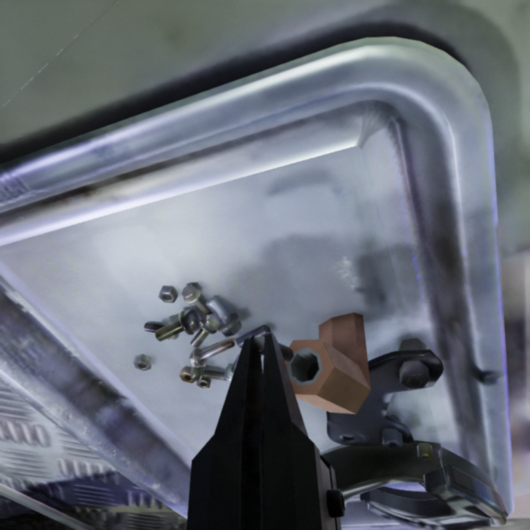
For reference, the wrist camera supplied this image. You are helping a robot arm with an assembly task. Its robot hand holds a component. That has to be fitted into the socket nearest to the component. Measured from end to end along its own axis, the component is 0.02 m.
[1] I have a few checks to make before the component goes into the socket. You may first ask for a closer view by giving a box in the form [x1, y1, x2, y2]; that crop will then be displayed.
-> [210, 290, 340, 420]
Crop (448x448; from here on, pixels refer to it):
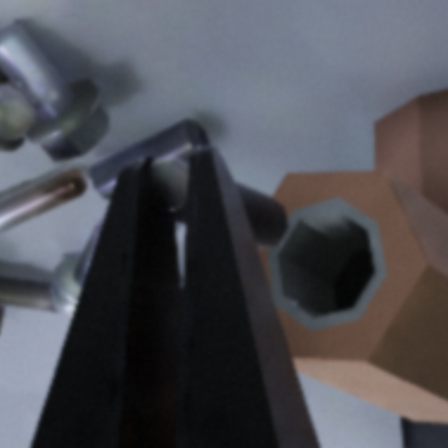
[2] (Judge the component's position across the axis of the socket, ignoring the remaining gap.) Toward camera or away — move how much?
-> 4.5 mm toward the camera.
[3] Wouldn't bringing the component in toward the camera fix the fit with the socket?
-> Yes
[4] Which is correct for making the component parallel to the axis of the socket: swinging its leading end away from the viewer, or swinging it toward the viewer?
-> toward
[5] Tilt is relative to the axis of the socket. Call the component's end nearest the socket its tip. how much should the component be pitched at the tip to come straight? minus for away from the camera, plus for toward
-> +7°
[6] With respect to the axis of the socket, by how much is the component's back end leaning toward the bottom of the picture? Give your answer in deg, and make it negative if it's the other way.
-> 4
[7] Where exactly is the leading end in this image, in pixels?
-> (264, 223)
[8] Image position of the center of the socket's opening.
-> (325, 263)
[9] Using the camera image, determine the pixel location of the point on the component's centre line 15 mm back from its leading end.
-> (192, 195)
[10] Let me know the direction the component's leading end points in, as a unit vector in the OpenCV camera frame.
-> [0.43, 0.31, 0.85]
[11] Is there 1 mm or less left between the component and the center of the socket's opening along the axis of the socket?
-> no
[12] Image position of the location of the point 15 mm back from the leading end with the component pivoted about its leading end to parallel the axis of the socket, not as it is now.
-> (181, 175)
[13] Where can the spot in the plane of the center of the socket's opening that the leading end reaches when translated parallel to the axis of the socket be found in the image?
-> (289, 237)
